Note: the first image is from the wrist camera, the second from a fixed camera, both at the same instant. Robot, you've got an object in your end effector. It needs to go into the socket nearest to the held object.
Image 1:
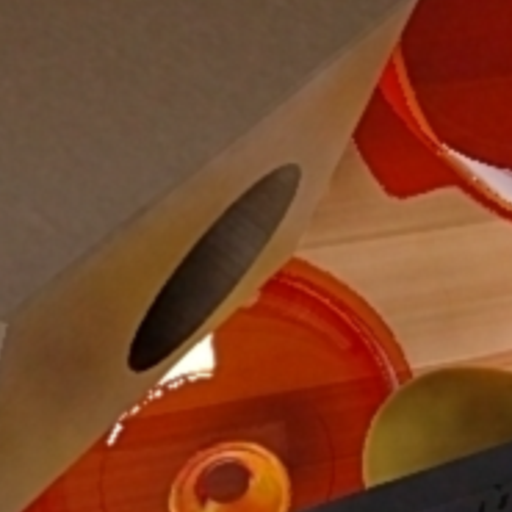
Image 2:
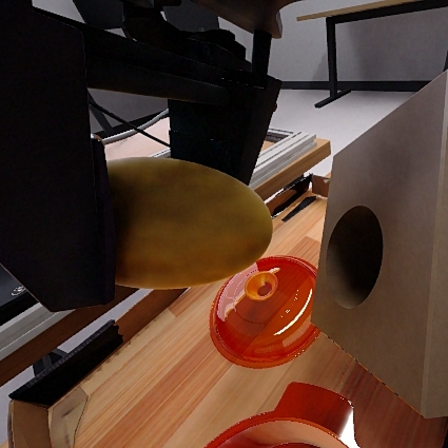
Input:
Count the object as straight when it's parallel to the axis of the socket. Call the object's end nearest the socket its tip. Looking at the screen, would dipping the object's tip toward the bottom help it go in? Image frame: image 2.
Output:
Yes
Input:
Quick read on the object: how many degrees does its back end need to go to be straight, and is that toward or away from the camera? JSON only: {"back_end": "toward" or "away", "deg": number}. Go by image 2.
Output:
{"back_end": "toward", "deg": 7}
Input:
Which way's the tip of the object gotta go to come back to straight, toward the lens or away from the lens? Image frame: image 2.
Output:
Away
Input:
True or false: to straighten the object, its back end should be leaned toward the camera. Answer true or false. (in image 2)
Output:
true
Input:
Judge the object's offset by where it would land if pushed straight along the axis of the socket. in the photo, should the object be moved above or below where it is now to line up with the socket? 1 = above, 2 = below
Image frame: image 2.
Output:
2
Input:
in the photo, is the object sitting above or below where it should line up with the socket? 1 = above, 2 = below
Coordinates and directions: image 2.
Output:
1
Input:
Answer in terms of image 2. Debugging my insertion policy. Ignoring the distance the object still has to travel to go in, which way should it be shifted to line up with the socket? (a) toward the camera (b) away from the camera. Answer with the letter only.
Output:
b
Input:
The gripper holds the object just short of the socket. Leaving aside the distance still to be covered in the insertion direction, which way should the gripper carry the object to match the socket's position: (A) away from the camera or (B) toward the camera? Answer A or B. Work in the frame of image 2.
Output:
A
